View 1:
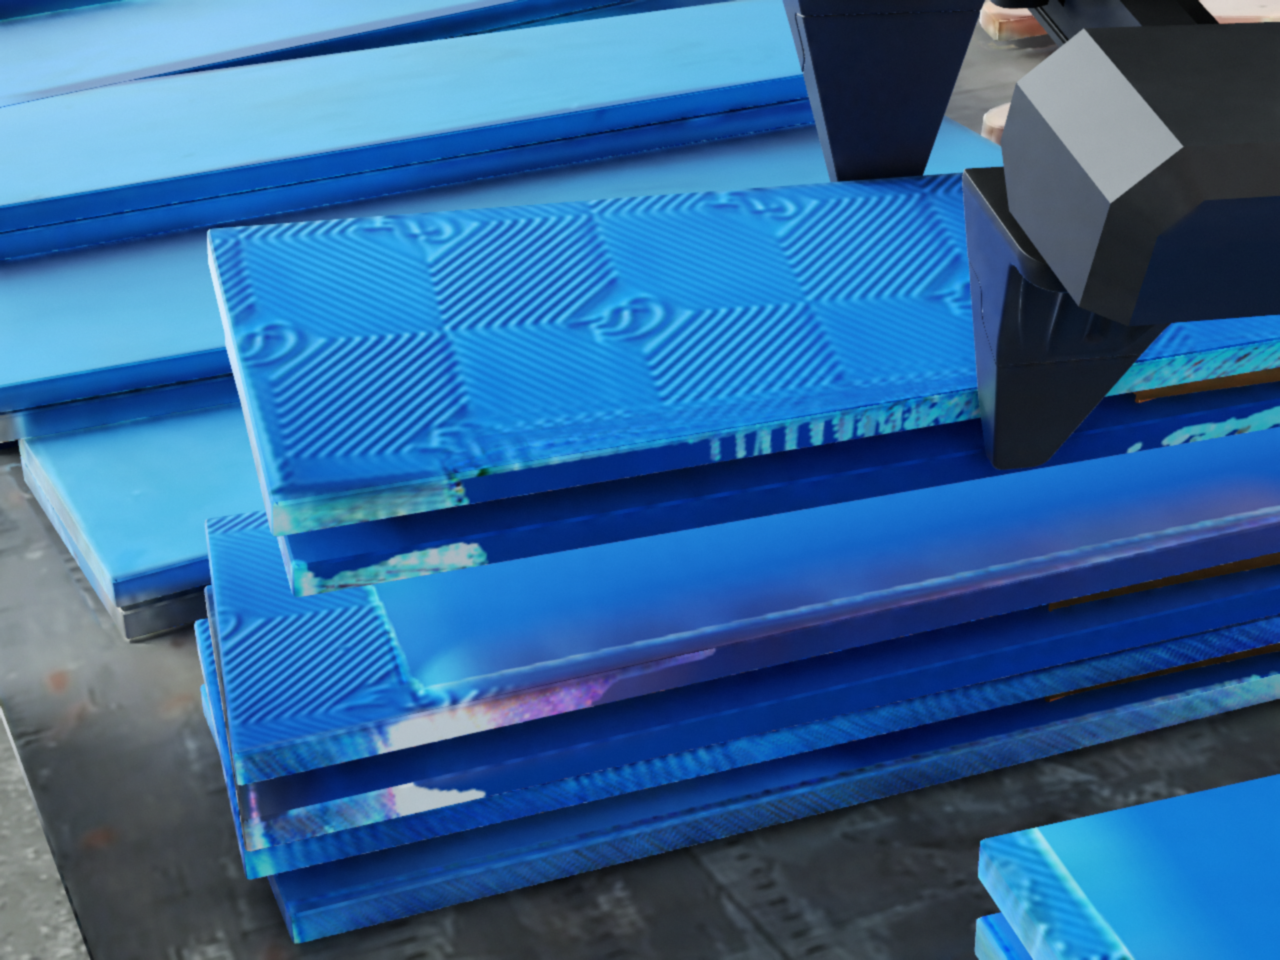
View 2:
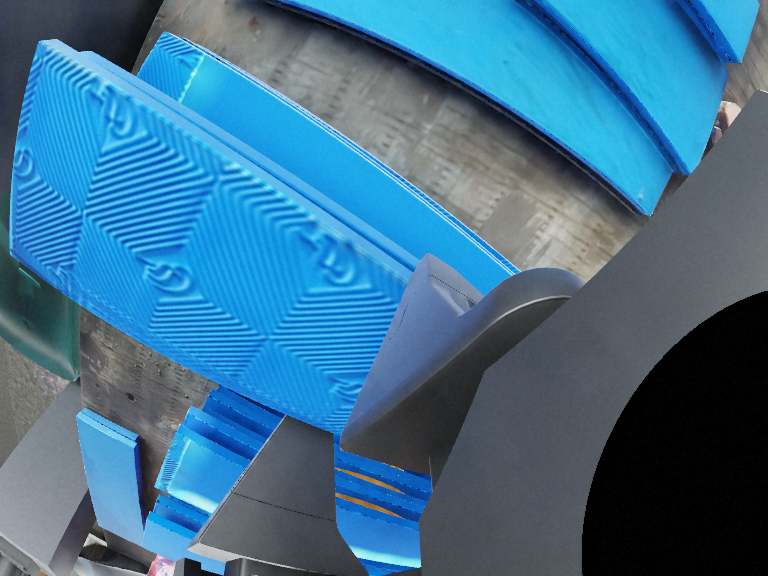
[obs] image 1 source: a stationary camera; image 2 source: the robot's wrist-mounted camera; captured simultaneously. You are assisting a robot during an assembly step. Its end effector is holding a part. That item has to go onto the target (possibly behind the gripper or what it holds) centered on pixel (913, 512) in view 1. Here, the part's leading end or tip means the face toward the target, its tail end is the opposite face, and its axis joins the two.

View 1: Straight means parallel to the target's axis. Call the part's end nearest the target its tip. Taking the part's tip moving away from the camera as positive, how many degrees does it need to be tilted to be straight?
-7°

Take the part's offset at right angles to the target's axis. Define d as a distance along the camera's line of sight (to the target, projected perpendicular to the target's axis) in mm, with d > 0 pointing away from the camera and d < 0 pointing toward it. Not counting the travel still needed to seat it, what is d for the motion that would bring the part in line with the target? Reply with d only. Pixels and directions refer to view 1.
1

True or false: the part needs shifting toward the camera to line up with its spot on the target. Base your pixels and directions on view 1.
False

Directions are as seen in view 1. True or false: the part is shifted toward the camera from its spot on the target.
True

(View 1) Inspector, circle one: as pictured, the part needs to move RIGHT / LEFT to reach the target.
Left

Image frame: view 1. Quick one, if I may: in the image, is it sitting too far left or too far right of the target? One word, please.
right

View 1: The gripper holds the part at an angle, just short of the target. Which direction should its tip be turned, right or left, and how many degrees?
Right, 6 degrees
